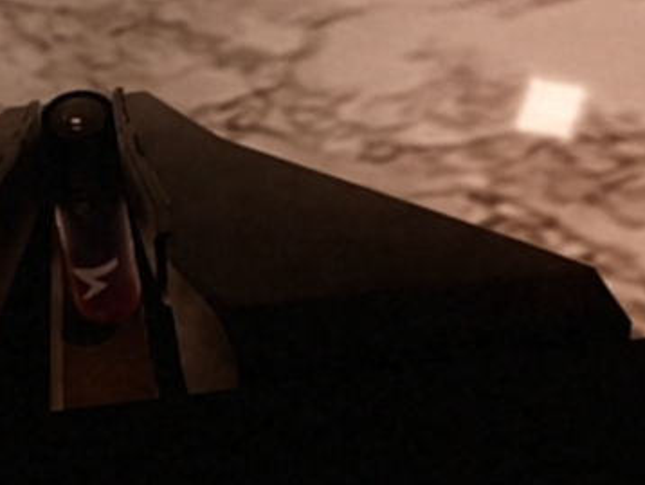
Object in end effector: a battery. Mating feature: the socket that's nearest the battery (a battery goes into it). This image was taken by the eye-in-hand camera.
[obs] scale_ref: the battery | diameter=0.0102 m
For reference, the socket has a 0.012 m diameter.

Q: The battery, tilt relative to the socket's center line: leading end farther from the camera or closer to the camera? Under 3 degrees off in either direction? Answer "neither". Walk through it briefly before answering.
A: If it were straight, the battery would be seen about 32° from end-on
It's seen about 31° from end-on
Its rear end leans 32 - 31 = 1° closer to the camera, so its leading end points farther from the camera
Final answer: neither
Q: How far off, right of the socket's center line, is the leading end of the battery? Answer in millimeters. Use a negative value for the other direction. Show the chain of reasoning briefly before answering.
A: Leading end at [107, 297], socket at [87, 312]
Gap along the axis ≈ 6.1 mm
Pushed straight in, it lands at [111, 317]
Its miss has a component of 22.4 px right
Scale that way ≈ 6.11 px/mm
Offset = 22.4 / 6.11 = 3.7 mm
Final answer: 3.7
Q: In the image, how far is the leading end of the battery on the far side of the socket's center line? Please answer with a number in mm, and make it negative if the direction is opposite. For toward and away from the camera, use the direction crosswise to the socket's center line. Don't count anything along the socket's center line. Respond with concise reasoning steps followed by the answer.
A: Leading end at [107, 297], socket at [87, 312]
Gap along the axis ≈ 6.1 mm
Pushed straight in, it lands at [111, 317]
Its miss has a component of 11.0 px closer to the camera
Scale that way ≈ 5.39 px/mm
Offset = 11.0 / 5.39 = 2.0 mm
Final answer: -2.0
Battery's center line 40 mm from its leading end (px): [80, 133]
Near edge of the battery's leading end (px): [113, 326]
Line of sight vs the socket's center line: 31 degrees
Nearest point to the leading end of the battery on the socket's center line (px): [82, 292]
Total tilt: 1 degree
